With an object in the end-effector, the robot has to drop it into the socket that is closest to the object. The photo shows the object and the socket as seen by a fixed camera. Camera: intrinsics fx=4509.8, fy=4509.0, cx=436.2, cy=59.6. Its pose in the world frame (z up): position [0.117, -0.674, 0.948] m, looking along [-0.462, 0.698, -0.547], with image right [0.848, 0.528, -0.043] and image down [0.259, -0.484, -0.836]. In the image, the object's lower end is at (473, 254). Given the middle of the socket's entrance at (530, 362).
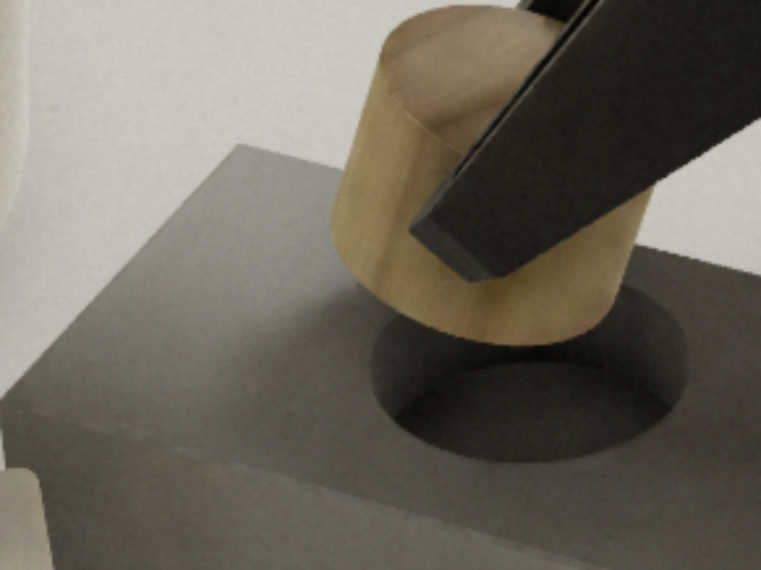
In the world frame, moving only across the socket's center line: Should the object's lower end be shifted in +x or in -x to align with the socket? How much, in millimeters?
6.6 mm +x

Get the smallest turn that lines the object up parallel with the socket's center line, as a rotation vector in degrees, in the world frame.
[9, -15, 0]

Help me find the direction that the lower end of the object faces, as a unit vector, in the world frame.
[-0.25, -0.16, -0.95]

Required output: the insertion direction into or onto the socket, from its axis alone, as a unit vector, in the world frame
[0.00, 0.00, -1.00]

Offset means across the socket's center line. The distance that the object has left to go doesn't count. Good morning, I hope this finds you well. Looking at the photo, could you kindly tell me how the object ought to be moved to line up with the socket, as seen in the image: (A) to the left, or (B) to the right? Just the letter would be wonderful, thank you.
B

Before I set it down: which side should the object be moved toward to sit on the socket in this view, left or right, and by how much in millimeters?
Right, 5.5 millimeters

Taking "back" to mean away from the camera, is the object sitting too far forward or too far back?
too far back

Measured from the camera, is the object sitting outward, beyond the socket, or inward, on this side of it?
Outward

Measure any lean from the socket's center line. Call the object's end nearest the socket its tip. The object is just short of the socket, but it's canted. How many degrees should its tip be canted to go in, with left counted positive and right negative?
-17°
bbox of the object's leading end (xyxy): [330, 165, 615, 347]
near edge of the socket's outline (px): (535, 463)
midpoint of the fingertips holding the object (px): (472, 169)
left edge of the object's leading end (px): (329, 224)
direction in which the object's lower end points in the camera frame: [-0.26, 0.81, 0.52]
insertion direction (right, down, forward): [0.04, 0.84, 0.55]
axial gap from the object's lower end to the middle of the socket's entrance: 11.9 mm
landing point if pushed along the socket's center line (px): (477, 344)
